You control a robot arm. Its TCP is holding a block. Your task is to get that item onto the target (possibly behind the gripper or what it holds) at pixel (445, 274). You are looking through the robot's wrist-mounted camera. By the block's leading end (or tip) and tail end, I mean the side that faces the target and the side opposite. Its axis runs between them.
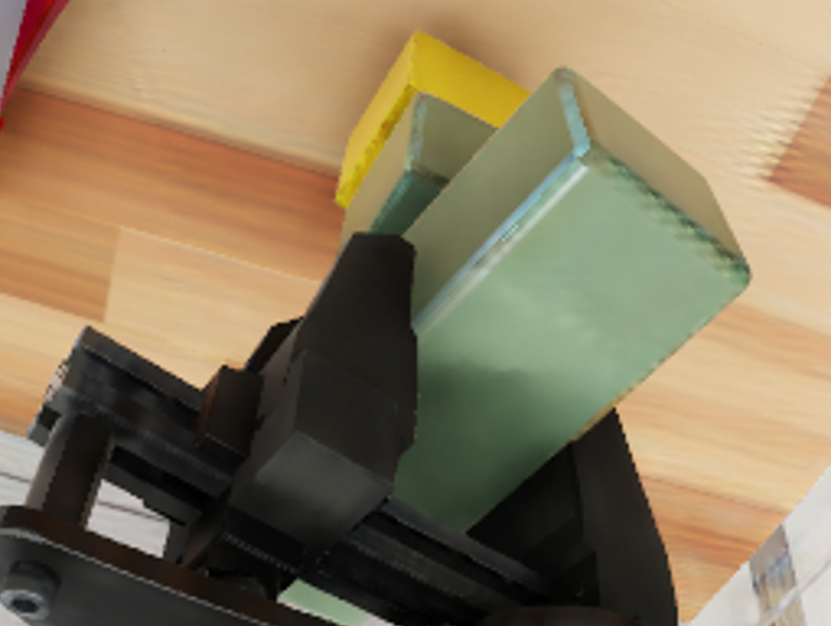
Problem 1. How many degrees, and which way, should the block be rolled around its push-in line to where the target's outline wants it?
14° counterclockwise.
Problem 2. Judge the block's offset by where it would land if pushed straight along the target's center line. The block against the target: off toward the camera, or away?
away
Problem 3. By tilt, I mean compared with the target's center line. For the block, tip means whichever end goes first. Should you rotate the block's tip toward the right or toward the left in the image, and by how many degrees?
Toward the right, 3°
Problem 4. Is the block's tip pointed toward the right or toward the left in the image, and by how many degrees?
Toward the left, 3°
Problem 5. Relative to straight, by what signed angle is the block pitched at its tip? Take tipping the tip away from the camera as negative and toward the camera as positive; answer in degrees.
-4°
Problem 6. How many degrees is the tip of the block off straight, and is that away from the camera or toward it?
4°, away from the camera
